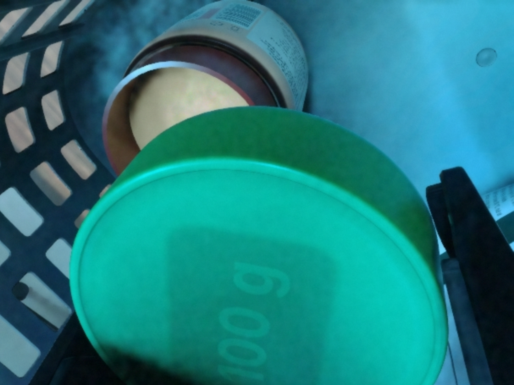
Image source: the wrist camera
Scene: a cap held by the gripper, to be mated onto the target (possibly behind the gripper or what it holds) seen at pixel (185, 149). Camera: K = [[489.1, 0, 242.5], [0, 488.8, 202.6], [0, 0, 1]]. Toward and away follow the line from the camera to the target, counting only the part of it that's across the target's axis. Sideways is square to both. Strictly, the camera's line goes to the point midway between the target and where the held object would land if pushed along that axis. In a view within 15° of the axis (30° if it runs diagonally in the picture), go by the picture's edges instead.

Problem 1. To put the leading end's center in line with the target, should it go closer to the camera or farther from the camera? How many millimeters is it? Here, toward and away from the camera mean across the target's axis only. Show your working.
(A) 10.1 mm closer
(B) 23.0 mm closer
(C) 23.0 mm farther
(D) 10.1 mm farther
Leading end at [265, 261], target at [185, 149]
Gap along the axis ≈ 61.2 mm
Pushed straight on, it lands at [299, 136]
Its miss has a component of 63.0 px closer to the camera
Scale that way ≈ 2.74 px/mm
Offset = 63.0 / 2.74 = 23.0 mm
Answer: C
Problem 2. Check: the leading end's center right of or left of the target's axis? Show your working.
Leading end at [265, 261], target at [185, 149]
Gap along the axis ≈ 61.2 mm
Pushed straight on, it lands at [299, 136]
Its miss has a component of 96.7 px right
Scale that way ≈ 3.12 px/mm
Offset = 96.7 / 3.12 = 31.0 mm
Answer: Right
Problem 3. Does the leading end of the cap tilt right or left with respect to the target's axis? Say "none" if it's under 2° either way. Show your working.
Leading end at [265, 261]
10 mm back along its center line: [255, 293]
If it were straight, that would be at [255, 294]
The difference has a component of 1.3 px left
At about 5.2 px/mm, that's 1.3 / 5.2 = 0.2 mm
Its back end leans asin(0.2 / 10) = 1° that way, so its leading end points right
Answer: none
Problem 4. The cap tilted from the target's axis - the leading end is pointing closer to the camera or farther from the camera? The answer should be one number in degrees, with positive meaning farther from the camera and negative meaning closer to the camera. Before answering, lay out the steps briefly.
Leading end at [265, 261]
10 mm back along its center line: [255, 293]
If it were straight, that would be at [255, 294]
The difference has a component of 1.0 px closer to the camera
At about 3.86 px/mm, that's 1.0 / 3.86 = 0.3 mm
Its back end leans asin(0.3 / 10) = 2° that way, so its leading end points farther from the camera
Answer: +2
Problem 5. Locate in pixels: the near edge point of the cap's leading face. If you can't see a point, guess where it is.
[350, 129]
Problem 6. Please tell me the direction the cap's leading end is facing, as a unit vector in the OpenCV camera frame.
[0.22, -0.50, 0.83]
